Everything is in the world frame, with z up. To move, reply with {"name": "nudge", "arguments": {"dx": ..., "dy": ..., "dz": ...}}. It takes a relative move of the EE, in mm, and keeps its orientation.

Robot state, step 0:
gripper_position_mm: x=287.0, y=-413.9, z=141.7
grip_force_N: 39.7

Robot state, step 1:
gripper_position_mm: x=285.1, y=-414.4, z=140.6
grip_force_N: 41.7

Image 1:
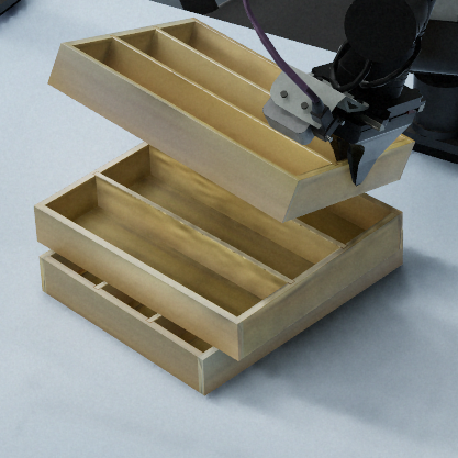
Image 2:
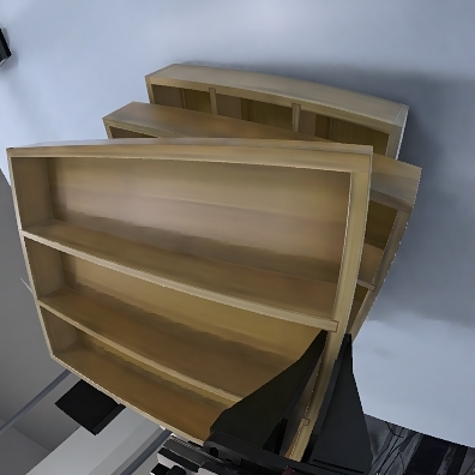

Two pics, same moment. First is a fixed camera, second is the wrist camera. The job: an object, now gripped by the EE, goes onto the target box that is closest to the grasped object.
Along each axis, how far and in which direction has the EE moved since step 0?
x=-1.9, y=-0.5, z=-1.1

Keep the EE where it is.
{"name": "nudge", "arguments": {"dx": 0.0, "dy": 0.0, "dz": 0.0}}
